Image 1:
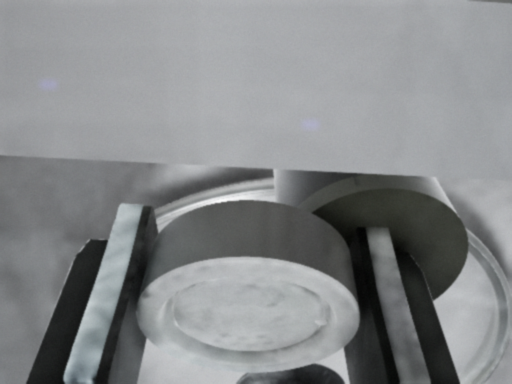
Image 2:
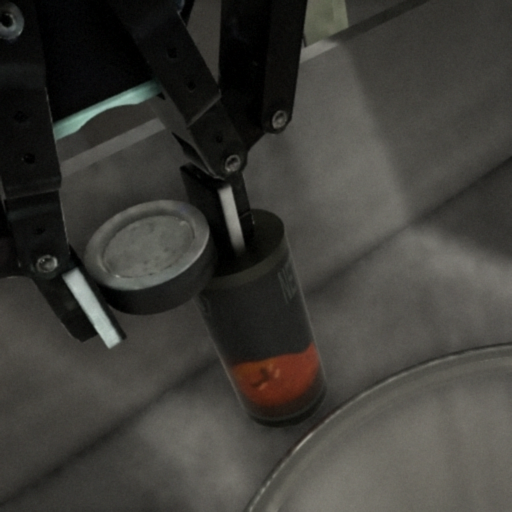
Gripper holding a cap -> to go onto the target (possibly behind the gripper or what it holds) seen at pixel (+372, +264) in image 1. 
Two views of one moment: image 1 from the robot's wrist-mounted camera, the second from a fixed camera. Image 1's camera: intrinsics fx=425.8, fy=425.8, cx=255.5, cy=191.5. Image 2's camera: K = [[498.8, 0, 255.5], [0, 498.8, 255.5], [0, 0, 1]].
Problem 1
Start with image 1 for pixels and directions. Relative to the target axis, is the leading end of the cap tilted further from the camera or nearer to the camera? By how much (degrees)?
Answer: nearer, 9°

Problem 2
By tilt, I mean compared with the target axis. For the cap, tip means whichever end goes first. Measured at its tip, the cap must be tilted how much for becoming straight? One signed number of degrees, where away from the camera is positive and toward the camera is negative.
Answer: +9°

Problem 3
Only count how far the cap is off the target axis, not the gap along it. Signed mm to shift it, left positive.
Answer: -25.3 mm

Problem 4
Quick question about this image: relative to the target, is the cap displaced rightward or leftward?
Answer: It's displaced leftward.

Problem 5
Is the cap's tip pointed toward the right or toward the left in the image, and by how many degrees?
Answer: Toward the right, 3°

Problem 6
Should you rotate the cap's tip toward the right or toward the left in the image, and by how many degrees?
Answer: Toward the left, 3°

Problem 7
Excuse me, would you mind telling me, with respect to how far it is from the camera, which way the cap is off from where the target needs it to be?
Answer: Too near the camera
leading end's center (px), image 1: (250, 268)
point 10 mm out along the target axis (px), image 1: (383, 300)
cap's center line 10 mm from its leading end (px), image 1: (249, 313)
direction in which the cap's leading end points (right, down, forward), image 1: [0.01, -0.70, 0.71]
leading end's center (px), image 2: (158, 267)
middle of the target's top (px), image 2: (228, 240)
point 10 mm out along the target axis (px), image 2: (220, 217)
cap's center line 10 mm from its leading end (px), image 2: (149, 246)
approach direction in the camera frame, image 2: [0.25, 0.78, 0.58]
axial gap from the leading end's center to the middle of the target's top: 4.1 mm
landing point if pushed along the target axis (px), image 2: (162, 276)
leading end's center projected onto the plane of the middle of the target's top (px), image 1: (250, 254)

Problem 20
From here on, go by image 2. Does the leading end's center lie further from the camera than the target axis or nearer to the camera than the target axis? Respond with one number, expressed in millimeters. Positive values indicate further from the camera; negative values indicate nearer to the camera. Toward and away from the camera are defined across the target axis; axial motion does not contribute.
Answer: -5.9

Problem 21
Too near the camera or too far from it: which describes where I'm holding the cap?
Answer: Too near the camera.

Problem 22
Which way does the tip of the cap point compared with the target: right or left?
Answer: Left

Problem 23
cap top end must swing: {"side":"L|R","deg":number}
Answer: {"side":"L","deg":2}
